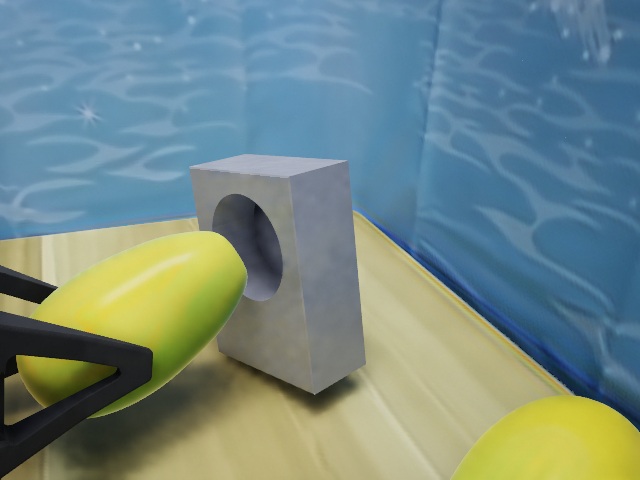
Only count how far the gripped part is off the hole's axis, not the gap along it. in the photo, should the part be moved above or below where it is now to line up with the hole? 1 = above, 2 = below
1

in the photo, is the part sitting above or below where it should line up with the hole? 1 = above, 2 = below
2

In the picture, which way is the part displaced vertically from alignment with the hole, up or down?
Down

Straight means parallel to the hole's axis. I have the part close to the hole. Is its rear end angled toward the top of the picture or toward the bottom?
Bottom

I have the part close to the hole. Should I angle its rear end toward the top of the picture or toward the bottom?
Top

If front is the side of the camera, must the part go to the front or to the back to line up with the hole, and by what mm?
To the back, 2 mm.

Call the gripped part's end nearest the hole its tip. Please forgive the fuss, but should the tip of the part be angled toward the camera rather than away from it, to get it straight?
No

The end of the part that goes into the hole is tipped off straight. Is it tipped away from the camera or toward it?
toward

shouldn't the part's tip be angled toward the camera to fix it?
no
